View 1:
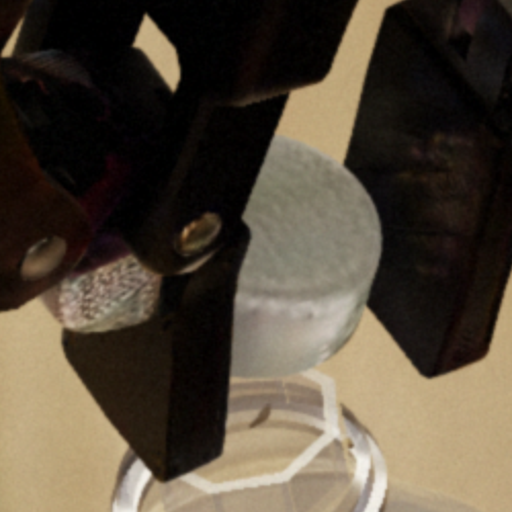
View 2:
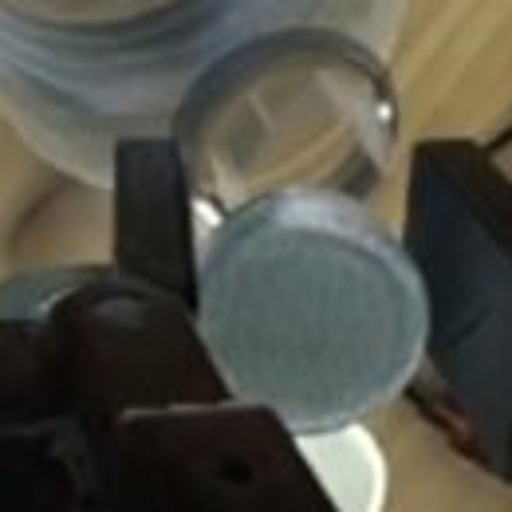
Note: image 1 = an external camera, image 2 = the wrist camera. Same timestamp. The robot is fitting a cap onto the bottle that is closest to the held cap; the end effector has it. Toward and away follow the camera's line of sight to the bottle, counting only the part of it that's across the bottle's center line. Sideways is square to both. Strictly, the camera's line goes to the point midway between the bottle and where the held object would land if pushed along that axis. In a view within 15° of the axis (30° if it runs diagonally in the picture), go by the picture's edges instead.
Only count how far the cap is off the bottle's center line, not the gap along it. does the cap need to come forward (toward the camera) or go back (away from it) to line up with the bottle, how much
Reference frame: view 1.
forward, 7.9 mm

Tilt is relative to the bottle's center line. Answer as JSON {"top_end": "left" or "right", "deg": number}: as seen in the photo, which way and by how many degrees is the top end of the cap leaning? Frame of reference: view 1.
{"top_end": "right", "deg": 15.6}

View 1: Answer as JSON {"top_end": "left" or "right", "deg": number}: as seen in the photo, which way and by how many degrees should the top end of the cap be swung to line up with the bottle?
{"top_end": "left", "deg": 15.6}

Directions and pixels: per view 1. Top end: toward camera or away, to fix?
away

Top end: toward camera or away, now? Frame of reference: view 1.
toward
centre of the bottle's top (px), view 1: (243, 421)
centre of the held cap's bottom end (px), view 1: (241, 283)
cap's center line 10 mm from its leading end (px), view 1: (252, 220)
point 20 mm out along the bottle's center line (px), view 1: (208, 284)
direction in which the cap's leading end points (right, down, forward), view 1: [-0.09, 0.62, 0.78]
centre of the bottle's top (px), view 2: (316, 182)
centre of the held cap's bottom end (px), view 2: (297, 294)
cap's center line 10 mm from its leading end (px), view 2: (314, 337)
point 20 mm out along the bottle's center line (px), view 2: (383, 293)
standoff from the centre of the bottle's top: 11.9 mm
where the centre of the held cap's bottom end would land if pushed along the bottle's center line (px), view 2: (261, 228)
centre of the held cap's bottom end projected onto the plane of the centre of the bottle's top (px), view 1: (260, 364)

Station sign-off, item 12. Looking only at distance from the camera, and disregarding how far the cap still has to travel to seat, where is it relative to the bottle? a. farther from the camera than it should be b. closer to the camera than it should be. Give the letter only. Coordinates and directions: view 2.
a
